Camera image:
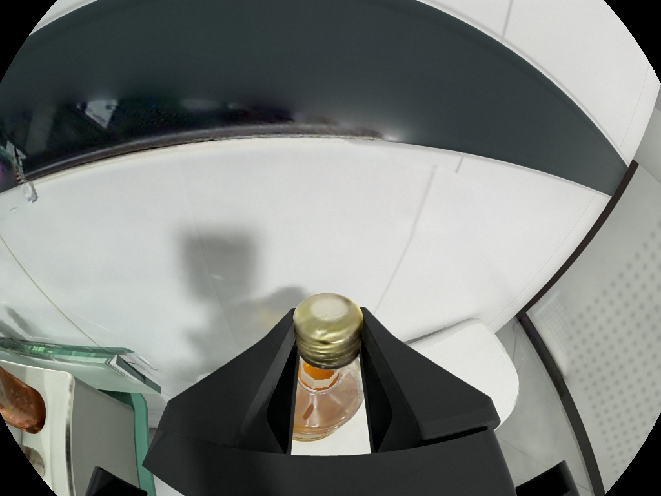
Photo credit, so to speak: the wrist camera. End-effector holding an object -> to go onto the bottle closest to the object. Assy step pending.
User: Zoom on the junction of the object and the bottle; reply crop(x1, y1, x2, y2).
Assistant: crop(270, 290, 400, 420)
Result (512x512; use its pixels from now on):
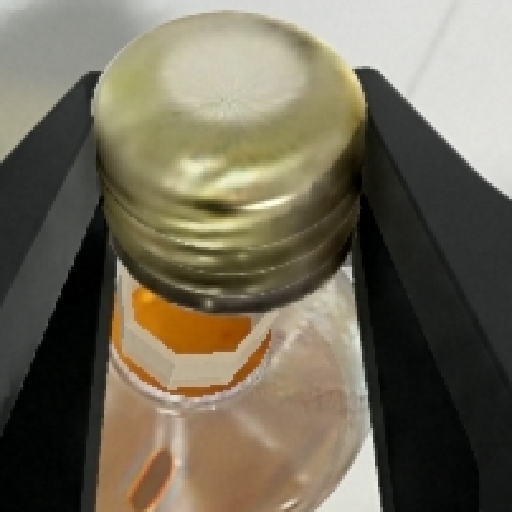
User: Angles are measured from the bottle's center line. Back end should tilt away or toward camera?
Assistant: toward
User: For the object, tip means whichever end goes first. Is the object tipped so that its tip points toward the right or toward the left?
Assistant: Its tip points toward the right.
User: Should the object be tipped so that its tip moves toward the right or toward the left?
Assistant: Its tip should move toward the left.
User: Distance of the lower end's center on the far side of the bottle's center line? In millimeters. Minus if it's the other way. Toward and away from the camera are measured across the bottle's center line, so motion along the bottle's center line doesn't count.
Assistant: -1.5
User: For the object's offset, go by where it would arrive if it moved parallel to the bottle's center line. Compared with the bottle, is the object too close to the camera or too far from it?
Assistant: Too close
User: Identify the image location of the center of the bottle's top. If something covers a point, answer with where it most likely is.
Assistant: [199, 291]
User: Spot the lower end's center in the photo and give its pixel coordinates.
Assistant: [232, 207]
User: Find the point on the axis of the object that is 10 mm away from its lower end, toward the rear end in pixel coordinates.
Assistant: [232, 153]
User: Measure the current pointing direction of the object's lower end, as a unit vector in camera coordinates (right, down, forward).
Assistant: [-0.01, 0.83, 0.55]
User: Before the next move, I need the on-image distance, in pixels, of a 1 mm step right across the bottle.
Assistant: 7.0
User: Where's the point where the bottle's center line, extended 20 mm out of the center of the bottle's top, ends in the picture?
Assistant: [215, 240]
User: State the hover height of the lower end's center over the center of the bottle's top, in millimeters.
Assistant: 34.1
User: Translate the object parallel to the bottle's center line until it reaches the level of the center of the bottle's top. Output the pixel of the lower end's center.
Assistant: [201, 302]
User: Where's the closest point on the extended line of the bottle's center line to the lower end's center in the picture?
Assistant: [229, 194]
